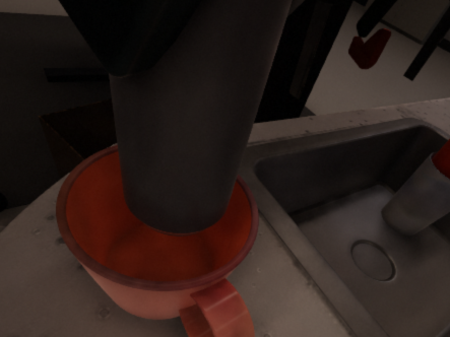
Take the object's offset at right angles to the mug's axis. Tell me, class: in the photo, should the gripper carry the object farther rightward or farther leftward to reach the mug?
It should carry it farther leftward.
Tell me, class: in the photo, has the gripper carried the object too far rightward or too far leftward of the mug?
It has carried it too far rightward.
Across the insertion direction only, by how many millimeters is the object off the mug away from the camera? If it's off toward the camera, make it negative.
-2.5 mm
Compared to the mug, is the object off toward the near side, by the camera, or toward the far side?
Toward the near side, 2.5 mm.
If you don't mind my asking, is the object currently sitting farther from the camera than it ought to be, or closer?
closer
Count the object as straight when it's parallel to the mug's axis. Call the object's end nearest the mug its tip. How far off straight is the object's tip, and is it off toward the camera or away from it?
2°, toward the camera
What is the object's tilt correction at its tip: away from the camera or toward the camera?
The tip needs 2° away from the camera.
